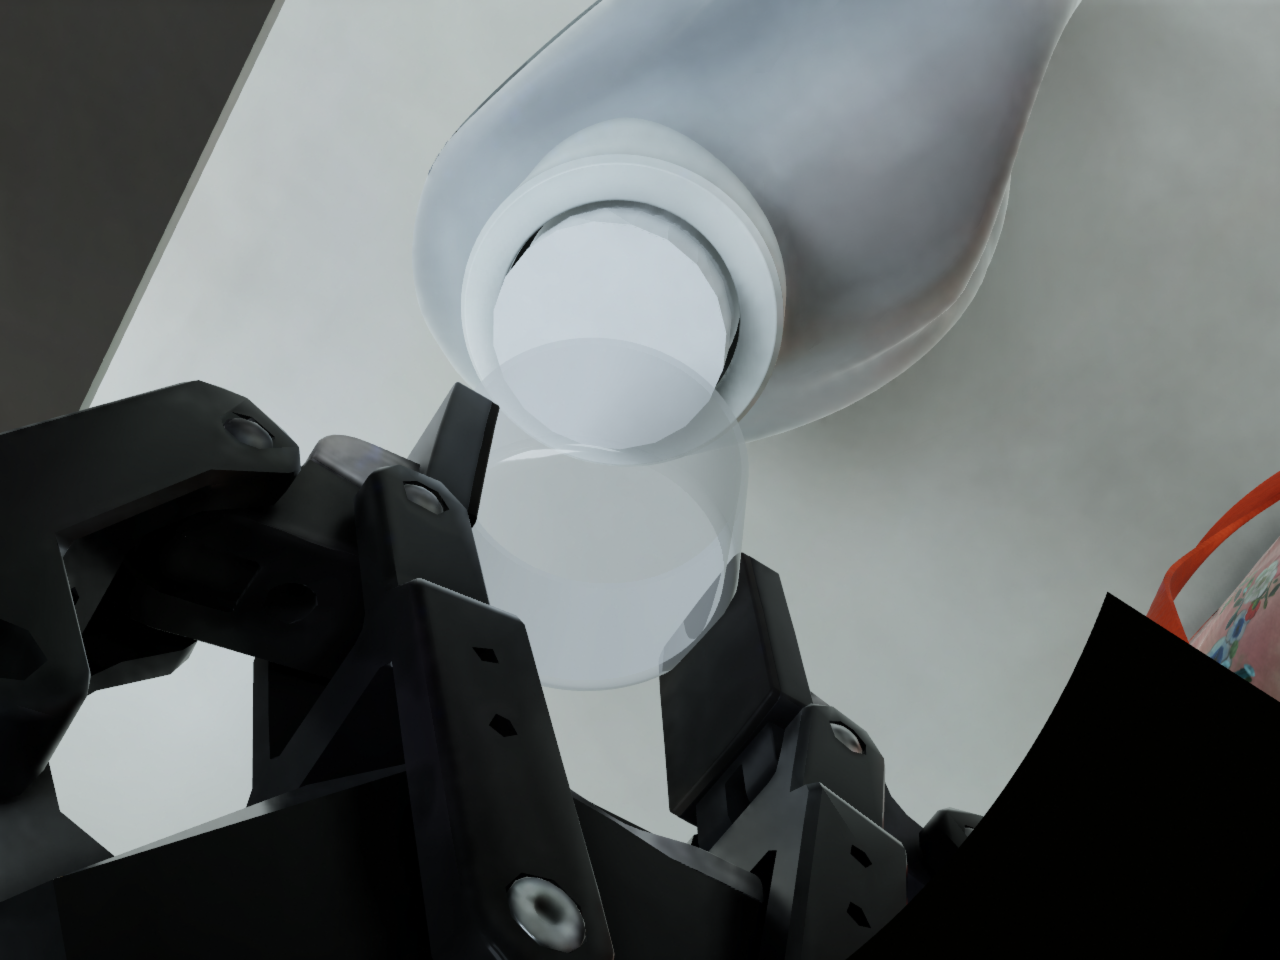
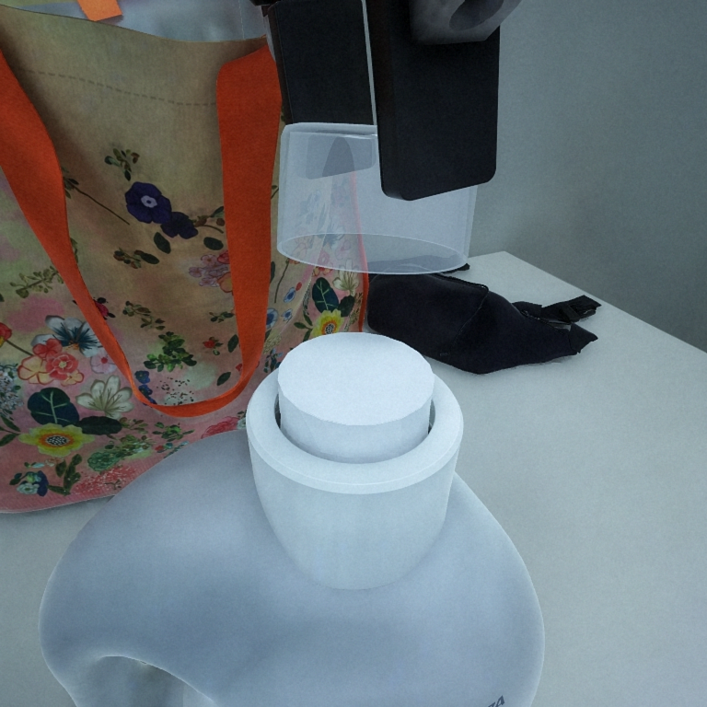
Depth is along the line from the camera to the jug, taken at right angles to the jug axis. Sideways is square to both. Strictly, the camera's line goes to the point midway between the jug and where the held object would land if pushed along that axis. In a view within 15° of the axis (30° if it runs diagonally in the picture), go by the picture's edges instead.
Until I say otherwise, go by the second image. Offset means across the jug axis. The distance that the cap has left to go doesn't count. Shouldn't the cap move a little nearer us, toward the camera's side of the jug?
Yes

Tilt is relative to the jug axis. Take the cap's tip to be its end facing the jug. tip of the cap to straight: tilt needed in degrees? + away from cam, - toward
+11°

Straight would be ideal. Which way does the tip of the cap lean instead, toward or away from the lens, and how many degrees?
Toward the lens, 11°

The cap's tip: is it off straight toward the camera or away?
Toward, by 11°.

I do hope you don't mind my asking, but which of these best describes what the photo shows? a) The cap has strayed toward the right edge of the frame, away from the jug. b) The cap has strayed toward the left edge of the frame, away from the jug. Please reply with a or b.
a
